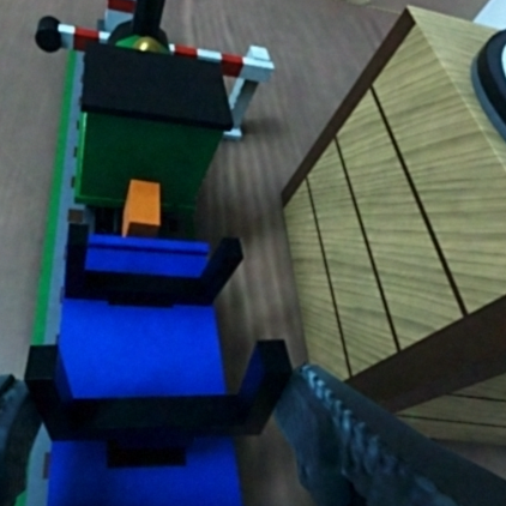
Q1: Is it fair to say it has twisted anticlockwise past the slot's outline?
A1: No
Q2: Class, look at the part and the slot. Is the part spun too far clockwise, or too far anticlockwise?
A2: clockwise
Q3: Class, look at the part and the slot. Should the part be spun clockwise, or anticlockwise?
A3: anticlockwise
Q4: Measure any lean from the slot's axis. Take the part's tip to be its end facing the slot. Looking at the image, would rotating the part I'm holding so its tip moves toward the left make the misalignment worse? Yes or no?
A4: No
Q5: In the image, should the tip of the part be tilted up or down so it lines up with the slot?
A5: up
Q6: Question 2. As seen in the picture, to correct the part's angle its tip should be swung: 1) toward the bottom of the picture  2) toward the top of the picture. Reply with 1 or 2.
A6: 2
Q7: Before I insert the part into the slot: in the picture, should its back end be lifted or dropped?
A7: Dropped
